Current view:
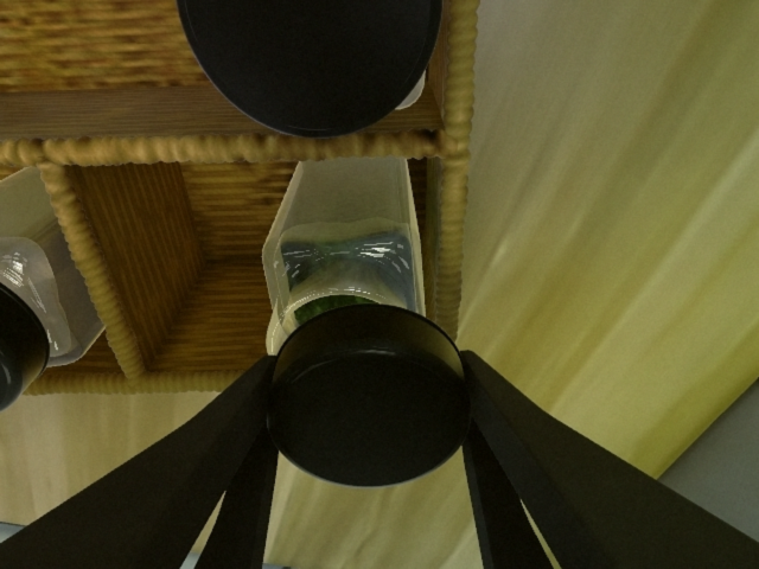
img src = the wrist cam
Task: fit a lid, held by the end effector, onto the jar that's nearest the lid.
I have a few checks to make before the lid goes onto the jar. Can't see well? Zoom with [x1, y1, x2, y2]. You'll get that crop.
[190, 130, 550, 490]
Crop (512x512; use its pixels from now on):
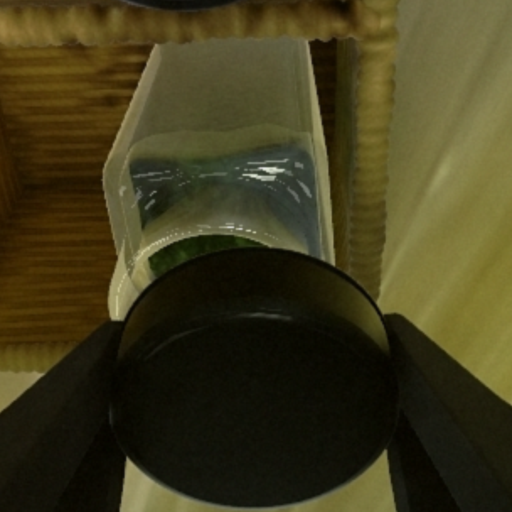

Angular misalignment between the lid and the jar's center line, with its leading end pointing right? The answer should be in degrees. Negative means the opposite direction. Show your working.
Leading end at (254, 357)
10 mm back along its center line: (254, 404)
If it were straight, that would be at (253, 405)
The difference has a component of 1.4 px right
At about 6.72 px/mm, that's 1.4 / 6.72 = 0.2 mm
Its tail end leans asin(0.2 / 10) = 1° that way, so its leading end points left
Final answer: -1

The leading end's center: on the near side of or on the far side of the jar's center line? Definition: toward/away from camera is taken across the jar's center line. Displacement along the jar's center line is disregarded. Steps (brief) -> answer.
Leading end at (254, 357), jar at (218, 315)
Gap along the axis ≈ 7.7 mm
Pushed straight on, it lands at (255, 325)
Its miss has a component of 7.7 px to the far side
Scale that way ≈ 4.49 px/mm
Offset = 7.7 / 4.49 = 1.7 mm
Final answer: Far side

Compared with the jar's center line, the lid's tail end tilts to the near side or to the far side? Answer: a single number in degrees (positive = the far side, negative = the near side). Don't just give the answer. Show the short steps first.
Leading end at (254, 357)
10 mm back along its center line: (254, 404)
If it were straight, that would be at (253, 405)
The difference has a component of 1.0 px to the near side
At about 4.69 px/mm, that's 1.0 / 4.69 = 0.2 mm
Its tail end leans asin(0.2 / 10) = 1° that way, so its leading end points to the far side
Final answer: -1

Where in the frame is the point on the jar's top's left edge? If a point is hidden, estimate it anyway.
(106, 308)

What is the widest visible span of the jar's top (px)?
223

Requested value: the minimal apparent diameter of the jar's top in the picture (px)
170

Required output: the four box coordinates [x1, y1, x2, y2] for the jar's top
[107, 222, 329, 393]

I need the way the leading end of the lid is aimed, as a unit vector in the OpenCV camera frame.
[-0.02, -0.52, 0.85]

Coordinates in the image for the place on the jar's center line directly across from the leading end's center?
(215, 347)

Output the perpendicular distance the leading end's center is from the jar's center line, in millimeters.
6.6
